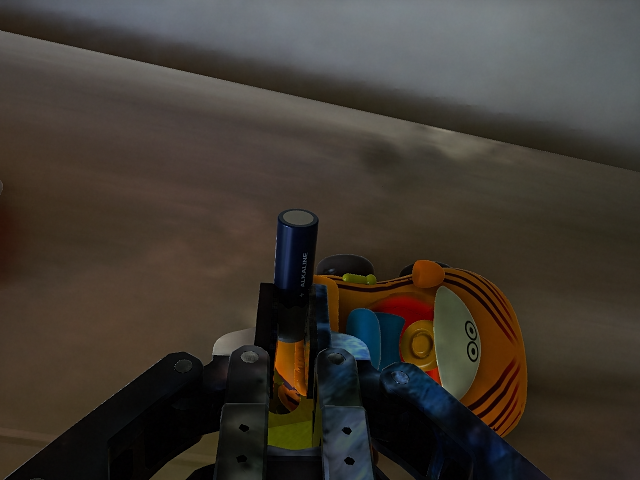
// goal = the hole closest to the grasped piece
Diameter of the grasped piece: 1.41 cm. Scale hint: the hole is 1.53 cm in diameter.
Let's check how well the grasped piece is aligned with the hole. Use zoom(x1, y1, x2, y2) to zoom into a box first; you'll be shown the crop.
zoom(170, 140, 440, 410)
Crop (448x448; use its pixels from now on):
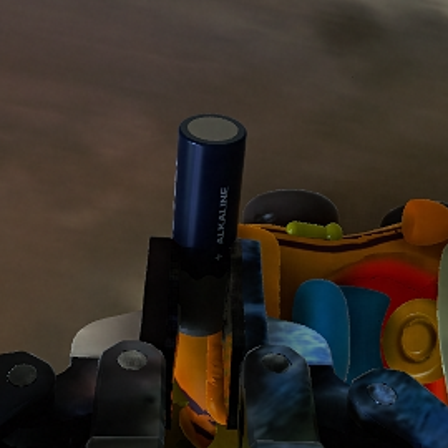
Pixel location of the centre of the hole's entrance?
(184, 428)
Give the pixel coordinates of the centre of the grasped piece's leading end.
(197, 321)
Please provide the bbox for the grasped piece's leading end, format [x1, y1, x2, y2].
[167, 302, 227, 341]
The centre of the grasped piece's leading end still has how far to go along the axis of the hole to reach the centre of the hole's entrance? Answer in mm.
25.8 mm
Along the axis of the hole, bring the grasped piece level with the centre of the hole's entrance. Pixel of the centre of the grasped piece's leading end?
(194, 393)
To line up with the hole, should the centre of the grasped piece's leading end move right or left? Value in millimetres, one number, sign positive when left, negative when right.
+2.0
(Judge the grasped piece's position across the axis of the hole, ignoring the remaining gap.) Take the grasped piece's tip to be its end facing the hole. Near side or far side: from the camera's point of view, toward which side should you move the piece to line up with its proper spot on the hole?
Near side
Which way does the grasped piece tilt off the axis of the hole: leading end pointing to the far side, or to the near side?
Near side
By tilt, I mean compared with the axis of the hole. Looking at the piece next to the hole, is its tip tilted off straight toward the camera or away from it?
Its tip is tilted off toward the camera.
